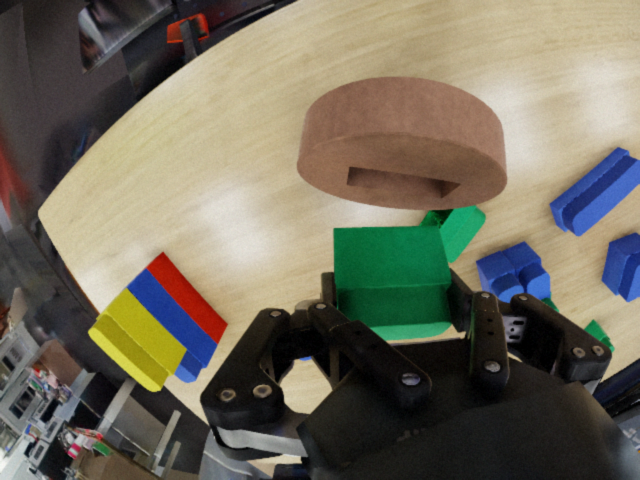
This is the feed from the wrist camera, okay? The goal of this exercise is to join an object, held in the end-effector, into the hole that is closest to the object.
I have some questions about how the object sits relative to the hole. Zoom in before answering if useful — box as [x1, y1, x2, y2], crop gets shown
[230, 100, 510, 380]
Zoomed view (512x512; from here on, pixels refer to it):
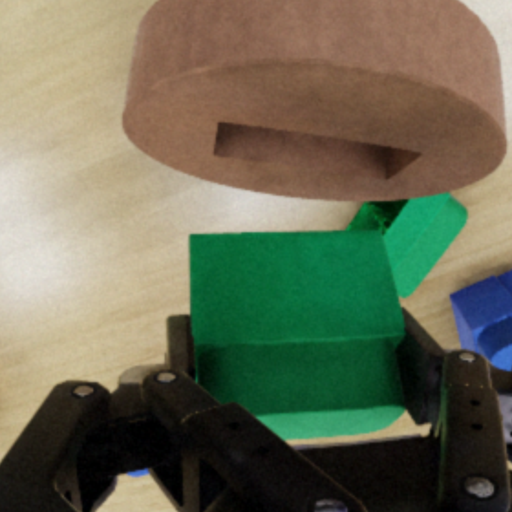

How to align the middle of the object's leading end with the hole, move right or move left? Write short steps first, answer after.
Leading end at [282, 258], hole at [313, 153]
Gap along the axis ≈ 34.9 mm
Pushed straight in, it lands at [290, 160]
Its miss has a component of 22.2 px left
Scale that way ≈ 2.91 px/mm
Offset = 22.2 / 2.91 = 7.6 mm
So: right

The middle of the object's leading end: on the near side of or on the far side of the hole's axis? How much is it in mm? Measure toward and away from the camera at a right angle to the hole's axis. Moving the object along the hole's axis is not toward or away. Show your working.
Leading end at [282, 258], hole at [313, 153]
Gap along the axis ≈ 34.9 mm
Pushed straight in, it lands at [290, 160]
Its miss has a component of 8.6 px to the far side
Scale that way ≈ 0.93 px/mm
Offset = 8.6 / 0.93 = 9.2 mm
So: far side, 9.2 mm

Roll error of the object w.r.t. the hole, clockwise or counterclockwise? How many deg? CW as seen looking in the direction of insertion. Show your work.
Across its leading end, its midline runs from [189, 261] to [369, 256]
Matched to the hole, that would run from [189, 259] to [368, 258]
So it's rolled about 2° counterclockwise
So: counterclockwise, 2°

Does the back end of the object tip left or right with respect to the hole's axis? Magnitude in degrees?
right, 12°

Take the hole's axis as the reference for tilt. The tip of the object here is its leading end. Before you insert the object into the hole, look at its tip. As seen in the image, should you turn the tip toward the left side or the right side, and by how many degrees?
The right side, 12 degrees

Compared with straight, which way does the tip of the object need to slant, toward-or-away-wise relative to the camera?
Toward the camera

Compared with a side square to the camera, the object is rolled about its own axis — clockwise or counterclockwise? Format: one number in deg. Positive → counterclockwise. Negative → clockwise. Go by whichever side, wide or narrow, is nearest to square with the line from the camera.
-12

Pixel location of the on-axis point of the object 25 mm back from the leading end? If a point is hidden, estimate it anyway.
[291, 325]

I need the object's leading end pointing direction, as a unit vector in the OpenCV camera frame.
[0.00, -0.83, 0.56]
